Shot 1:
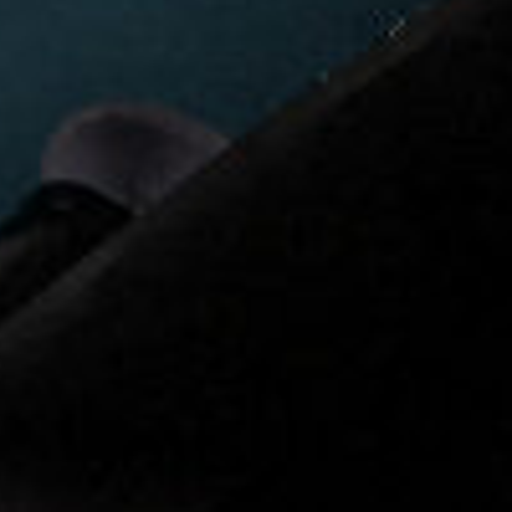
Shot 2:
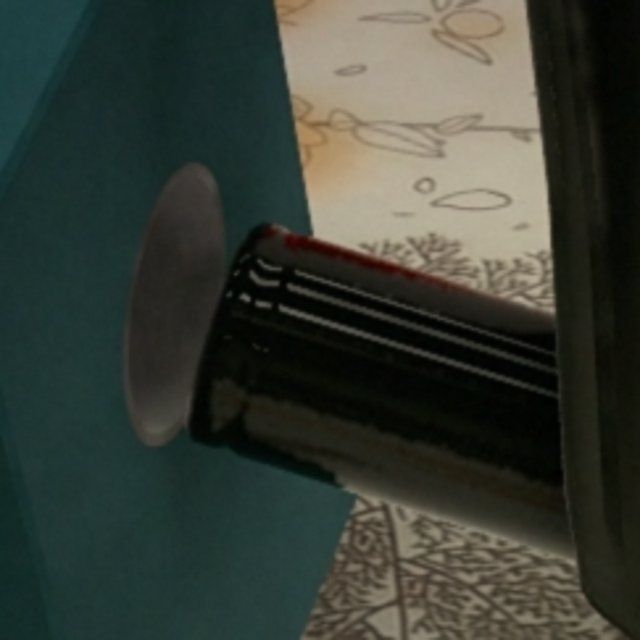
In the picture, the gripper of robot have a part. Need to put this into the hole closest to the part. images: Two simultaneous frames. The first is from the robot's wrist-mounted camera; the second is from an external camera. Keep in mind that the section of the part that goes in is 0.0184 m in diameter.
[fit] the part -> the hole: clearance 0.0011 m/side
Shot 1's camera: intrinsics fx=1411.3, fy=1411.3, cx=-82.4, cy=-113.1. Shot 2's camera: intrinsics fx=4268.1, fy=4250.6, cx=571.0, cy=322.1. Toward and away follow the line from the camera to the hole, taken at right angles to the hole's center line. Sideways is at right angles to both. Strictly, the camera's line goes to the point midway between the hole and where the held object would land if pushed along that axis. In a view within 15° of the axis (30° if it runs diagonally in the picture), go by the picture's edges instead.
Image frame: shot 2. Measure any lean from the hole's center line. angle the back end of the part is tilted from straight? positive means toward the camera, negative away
-13°
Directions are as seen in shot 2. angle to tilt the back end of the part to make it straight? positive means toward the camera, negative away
+13°
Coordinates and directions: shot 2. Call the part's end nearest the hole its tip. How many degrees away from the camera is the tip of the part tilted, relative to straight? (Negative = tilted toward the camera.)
-13°
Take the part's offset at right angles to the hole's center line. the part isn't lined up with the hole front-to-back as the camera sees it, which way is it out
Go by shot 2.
back, away from the camera
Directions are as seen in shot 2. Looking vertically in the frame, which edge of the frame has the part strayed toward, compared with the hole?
The bottom edge
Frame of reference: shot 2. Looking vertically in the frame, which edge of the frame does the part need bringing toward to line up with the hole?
The top edge
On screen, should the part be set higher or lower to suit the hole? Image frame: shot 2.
higher
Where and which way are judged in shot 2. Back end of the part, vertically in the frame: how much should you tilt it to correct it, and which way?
9°, up
